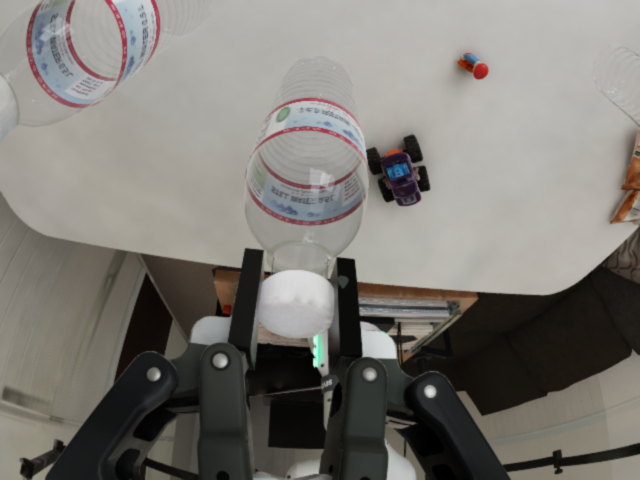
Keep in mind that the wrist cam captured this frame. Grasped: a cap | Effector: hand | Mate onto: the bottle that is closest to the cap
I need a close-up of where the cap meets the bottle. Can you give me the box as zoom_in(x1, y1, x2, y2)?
zoom_in(250, 230, 380, 360)
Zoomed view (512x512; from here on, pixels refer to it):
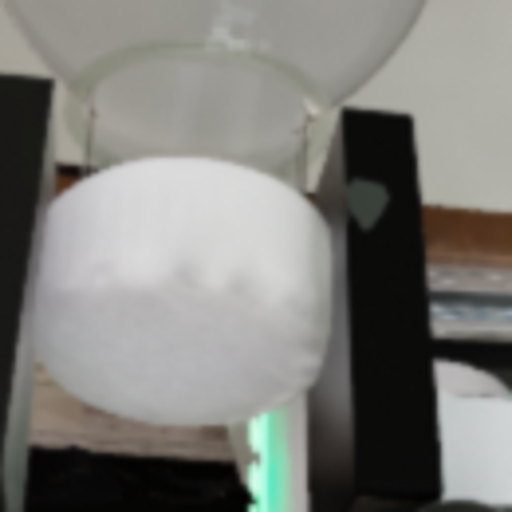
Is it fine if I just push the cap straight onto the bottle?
No. Tilt the cap's tail end 10 degrees away from the camera, pivoting on its leading end. Move the cap 1.5 mm away from the camera. Then guide it straight on.
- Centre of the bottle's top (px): [191, 210]
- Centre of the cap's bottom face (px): [185, 254]
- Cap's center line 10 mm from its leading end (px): [181, 342]
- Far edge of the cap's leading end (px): [180, 337]
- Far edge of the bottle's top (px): [188, 263]
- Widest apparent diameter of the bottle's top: 227 px
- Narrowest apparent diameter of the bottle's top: 113 px
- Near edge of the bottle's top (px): [196, 148]
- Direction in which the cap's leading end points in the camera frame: [-0.01, -0.67, 0.75]
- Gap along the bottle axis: 5.8 mm
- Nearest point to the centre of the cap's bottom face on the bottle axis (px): [188, 262]
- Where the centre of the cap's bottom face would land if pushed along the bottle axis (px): [189, 202]
